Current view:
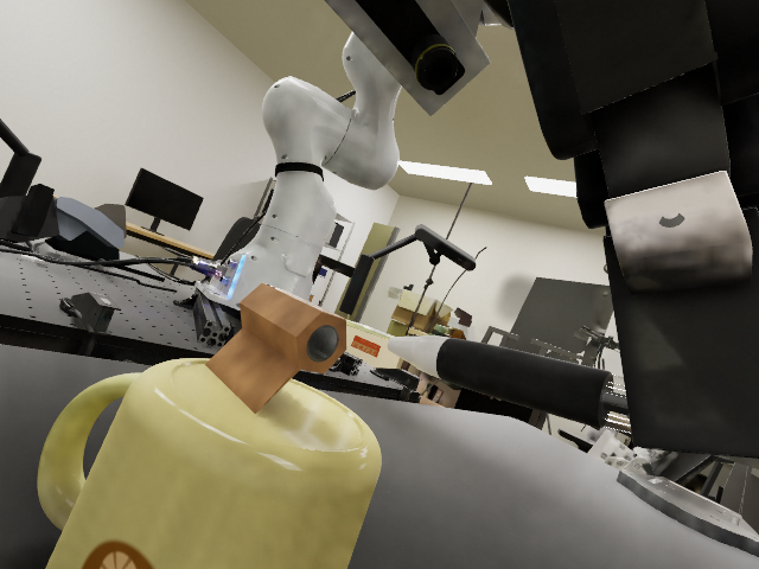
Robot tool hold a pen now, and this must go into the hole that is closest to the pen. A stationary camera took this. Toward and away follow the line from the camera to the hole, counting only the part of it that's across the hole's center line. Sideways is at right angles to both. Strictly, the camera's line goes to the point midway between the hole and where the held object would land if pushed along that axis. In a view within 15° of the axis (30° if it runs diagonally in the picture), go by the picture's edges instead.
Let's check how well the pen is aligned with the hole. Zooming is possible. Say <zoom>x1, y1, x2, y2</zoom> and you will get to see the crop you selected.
<zoom>260, 200, 500, 440</zoom>
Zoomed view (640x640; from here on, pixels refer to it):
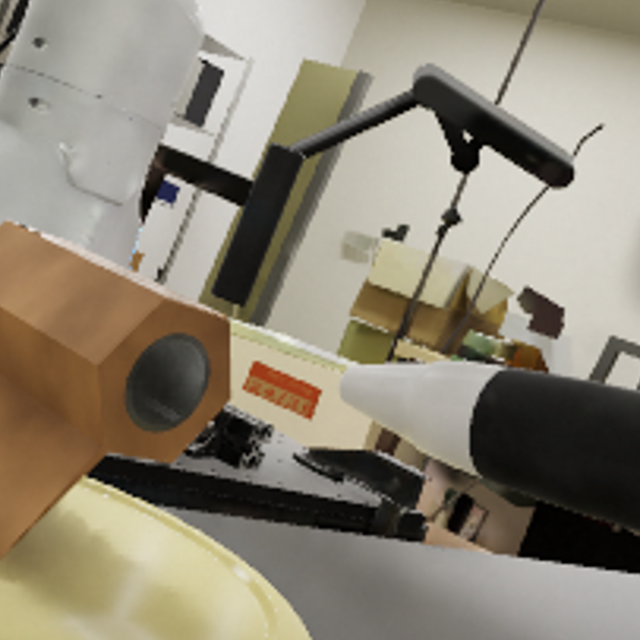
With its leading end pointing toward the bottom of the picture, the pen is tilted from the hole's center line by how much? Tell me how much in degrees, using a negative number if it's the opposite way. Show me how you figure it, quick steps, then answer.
Leading end at (350, 384)
20 mm back along its center line: (514, 427)
If it were straight, that would be at (504, 459)
The difference has a component of 32.6 px toward the top of the picture
At about 11.08 px/mm, that's 32.6 / 11.08 = 2.9 mm
Its back end leans asin(2.9 / 20) = 8° that way, so its leading end points toward the bottom of the picture
Answer: 8
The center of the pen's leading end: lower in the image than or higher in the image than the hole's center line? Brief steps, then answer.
Leading end at (350, 384), hole at (168, 383)
Gap along the axis ≈ 29.6 mm
Pushed straight in, it lands at (180, 302)
Its miss has a component of 77.0 px toward the top of the picture
Scale that way ≈ 8.19 px/mm
Offset = 77.0 / 8.19 = 9.4 mm
Answer: Higher
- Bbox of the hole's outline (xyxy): [131, 340, 204, 425]
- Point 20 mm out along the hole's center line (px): (273, 443)
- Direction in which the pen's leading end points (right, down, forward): [-0.73, -0.09, 0.68]
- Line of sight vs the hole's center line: 42 degrees
